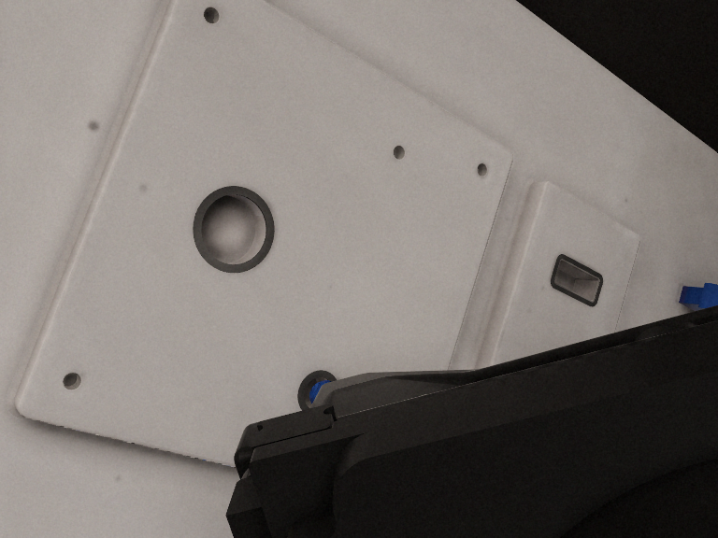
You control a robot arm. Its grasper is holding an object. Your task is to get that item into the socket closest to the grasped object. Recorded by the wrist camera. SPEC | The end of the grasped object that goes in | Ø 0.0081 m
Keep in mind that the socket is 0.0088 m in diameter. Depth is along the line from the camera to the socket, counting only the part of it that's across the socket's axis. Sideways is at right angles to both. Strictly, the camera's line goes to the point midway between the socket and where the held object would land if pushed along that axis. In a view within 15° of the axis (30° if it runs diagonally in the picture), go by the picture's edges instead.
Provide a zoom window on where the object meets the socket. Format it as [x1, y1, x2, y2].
[260, 330, 360, 430]
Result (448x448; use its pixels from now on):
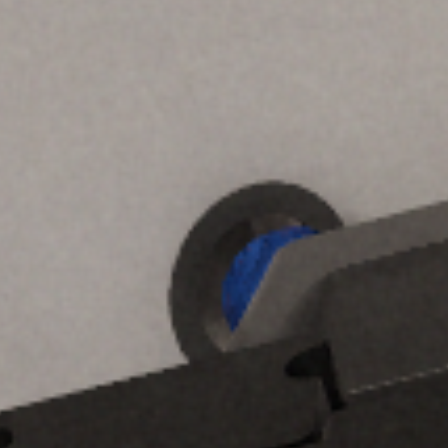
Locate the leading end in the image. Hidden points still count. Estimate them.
(290, 292)
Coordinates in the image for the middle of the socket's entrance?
(264, 287)
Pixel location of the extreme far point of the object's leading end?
(351, 318)
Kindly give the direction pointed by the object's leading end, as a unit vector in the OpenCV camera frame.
[-0.29, -0.07, 0.95]
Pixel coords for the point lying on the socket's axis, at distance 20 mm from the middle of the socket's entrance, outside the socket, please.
(443, 357)
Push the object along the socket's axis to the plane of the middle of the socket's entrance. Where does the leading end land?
(262, 281)
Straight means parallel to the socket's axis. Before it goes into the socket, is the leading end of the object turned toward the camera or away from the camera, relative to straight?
away
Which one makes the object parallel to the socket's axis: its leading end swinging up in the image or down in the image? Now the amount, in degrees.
down, 7°
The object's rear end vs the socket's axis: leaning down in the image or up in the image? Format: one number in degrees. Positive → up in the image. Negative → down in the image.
-7
